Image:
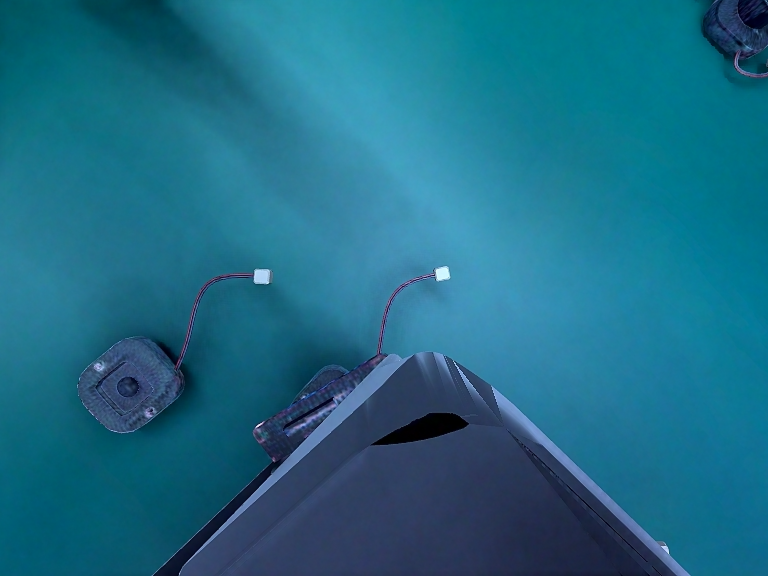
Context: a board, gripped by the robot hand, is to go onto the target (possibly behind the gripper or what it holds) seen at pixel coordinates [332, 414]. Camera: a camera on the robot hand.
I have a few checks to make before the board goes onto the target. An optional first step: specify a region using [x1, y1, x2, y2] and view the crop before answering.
[200, 236, 540, 576]
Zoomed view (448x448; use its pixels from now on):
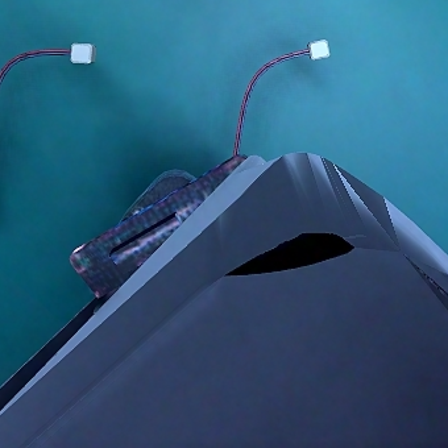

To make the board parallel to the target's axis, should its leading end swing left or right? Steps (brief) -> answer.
Leading end at (211, 280)
10 mm back along its center line: (208, 316)
If it were straight, that would be at (212, 305)
The difference has a component of 3.9 px left
At about 5.93 px/mm, that's 3.9 / 5.93 = 0.7 mm
Its rear end leans asin(0.7 / 10) = 4° that way, so its leading end points right
Final answer: left

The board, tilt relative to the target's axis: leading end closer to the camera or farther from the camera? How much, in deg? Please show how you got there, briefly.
Leading end at (211, 280)
10 mm back along its center line: (208, 316)
If it were straight, that would be at (212, 305)
The difference has a component of 11.9 px farther from the camera
At about 5.87 px/mm, that's 11.9 / 5.87 = 2.0 mm
Its rear end leans asin(2.0 / 10) = 12° that way, so its leading end points closer to the camera
Final answer: 12° closer

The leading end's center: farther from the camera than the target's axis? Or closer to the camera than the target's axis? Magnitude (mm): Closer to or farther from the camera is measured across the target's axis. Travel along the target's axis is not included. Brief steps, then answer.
Leading end at (211, 280), target at (175, 234)
Gap along the axis ≈ 27.2 mm
Pushed straight on, it lands at (208, 231)
Its miss has a component of 3.8 px closer to the camera
Scale that way ≈ 4.15 px/mm
Offset = 3.8 / 4.15 = 0.9 mm
Final answer: 0.9 mm closer
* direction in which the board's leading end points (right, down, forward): [-0.01, -0.22, 0.98]
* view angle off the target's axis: 19°
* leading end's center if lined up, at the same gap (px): (168, 284)
